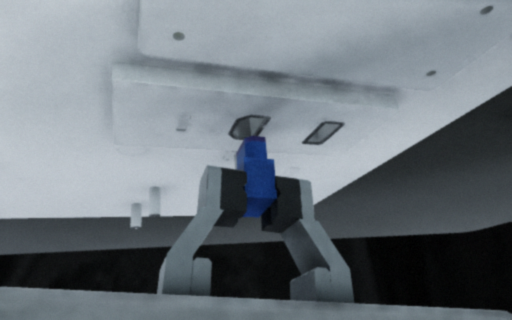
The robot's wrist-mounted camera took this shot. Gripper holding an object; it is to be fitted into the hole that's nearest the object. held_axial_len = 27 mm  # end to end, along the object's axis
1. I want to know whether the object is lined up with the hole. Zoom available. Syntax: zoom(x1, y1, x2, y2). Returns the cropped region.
zoom(170, 100, 320, 250)
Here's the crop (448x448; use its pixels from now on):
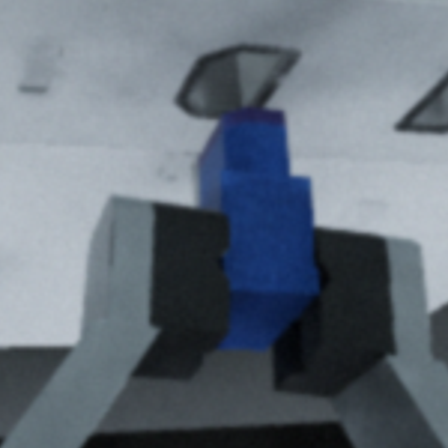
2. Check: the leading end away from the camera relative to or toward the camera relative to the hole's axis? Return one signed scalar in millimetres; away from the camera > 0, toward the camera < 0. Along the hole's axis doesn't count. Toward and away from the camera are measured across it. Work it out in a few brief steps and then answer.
Leading end at [237, 139], hole at [232, 84]
Gap along the axis ≈ 9.7 mm
Pushed straight in, it lands at [231, 78]
Its miss has a component of 5.9 px toward the camera
Scale that way ≈ 3.18 px/mm
Offset = 5.9 / 3.18 = 1.9 mm
Answer: -1.9
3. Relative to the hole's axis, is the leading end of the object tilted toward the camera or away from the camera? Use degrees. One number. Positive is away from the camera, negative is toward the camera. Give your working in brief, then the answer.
If it were straight, the object would be seen about 66° from end-on
It's seen about 60° from end-on
Its back end leans 66 - 60 = 6° toward the camera, so its leading end points away from the camera
Answer: 6
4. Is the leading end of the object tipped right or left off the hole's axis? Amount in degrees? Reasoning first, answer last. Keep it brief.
Leading end at [237, 139]
20 mm back along its center line: [248, 270]
If it were straight, that would be at [250, 275]
The difference has a component of 1.8 px left
At about 7.54 px/mm, that's 1.8 / 7.54 = 0.2 mm
Its back end leans asin(0.2 / 20) = 1° that way, so its leading end points right
Answer: Right, 1°
